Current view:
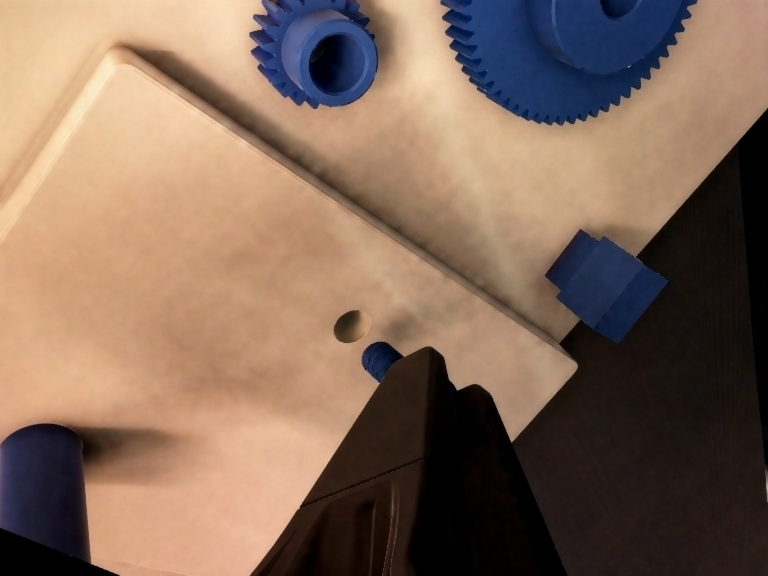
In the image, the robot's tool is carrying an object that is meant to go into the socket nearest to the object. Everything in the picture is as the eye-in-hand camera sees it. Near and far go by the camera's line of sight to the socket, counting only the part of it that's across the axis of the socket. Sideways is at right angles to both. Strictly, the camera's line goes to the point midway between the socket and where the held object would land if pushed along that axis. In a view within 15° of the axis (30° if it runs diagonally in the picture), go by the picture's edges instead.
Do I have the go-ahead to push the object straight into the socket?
No. Tilt the object's rear end 7.6° left and 11.4° away from the camera, pivoting on its leading end. Move the object 1.0 mm left and 6.5 mm toward the camera. Then guide it straight in.
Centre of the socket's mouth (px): (352, 327)
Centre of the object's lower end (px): (376, 356)
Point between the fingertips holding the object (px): (433, 373)
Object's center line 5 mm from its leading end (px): (385, 364)
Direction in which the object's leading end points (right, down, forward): [-0.41, -0.28, 0.87]
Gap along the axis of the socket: 6.2 mm
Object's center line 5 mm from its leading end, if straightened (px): (385, 369)
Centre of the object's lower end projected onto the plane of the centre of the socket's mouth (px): (367, 342)
